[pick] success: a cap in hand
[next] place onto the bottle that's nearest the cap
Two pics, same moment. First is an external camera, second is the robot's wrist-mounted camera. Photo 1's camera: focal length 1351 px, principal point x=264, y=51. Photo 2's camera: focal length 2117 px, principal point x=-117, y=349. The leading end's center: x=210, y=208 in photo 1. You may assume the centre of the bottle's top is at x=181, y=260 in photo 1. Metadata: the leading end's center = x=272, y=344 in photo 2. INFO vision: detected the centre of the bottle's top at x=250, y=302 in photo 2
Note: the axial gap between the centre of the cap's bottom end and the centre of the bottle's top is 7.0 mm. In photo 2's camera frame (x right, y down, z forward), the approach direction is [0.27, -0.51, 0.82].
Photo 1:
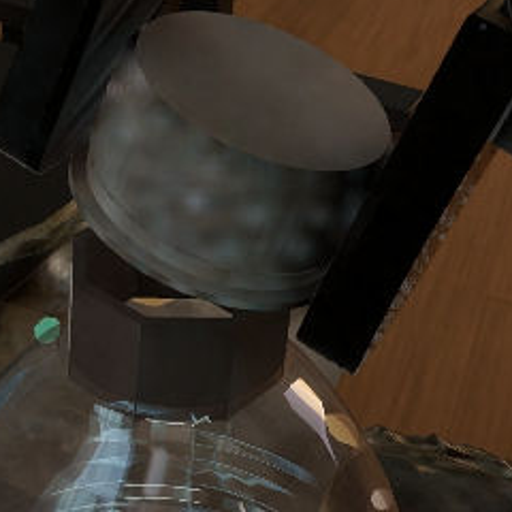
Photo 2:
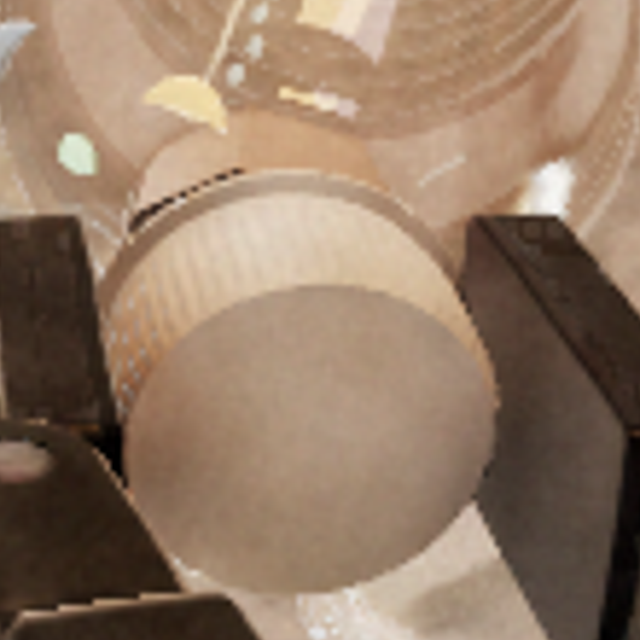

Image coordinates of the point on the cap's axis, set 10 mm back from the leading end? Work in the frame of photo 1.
x=245, y=131
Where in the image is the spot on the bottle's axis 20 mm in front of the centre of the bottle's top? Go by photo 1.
x=195, y=90
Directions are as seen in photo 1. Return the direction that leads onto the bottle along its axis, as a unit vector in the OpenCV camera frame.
[-0.10, 0.91, 0.41]
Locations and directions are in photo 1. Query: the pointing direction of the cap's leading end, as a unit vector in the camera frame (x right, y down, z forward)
[-0.36, 0.82, 0.44]
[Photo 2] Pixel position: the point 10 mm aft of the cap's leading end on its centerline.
x=294, y=408
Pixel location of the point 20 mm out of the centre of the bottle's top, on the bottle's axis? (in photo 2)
x=216, y=433
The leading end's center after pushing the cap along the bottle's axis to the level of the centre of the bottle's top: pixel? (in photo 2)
x=282, y=301
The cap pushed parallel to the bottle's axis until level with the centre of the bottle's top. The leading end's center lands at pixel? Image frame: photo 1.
x=205, y=266
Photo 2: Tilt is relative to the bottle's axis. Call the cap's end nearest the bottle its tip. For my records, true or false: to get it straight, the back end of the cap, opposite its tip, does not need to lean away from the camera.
False
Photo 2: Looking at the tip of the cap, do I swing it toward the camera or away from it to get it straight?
Toward
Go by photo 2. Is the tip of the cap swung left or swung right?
It's swung left.
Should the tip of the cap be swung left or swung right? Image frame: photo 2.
It should be swung right.
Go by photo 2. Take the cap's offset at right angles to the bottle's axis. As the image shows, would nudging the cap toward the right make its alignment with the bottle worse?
Yes
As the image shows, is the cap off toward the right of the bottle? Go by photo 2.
Yes
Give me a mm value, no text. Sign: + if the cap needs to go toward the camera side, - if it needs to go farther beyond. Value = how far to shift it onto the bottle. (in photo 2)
-0.8
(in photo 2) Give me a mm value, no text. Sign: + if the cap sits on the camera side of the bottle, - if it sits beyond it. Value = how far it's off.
0.8
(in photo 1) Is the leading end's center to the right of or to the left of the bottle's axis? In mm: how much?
Right, 2.6 mm
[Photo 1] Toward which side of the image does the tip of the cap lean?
Left
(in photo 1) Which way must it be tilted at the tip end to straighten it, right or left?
right
